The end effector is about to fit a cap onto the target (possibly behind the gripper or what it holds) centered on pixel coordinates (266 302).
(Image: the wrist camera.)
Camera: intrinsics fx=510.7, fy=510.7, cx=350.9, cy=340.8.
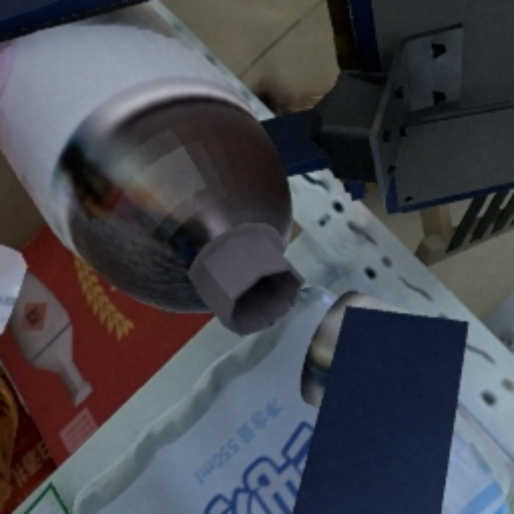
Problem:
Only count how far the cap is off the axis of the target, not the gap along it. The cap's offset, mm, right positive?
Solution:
6.2 mm

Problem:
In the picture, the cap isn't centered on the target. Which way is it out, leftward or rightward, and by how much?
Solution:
Rightward, 6.2 mm

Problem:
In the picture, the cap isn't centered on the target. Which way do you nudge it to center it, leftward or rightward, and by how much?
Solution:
Leftward, 6.2 mm

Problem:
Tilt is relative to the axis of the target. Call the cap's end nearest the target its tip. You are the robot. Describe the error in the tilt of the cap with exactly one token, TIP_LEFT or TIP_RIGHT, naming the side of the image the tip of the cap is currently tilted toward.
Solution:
TIP_LEFT
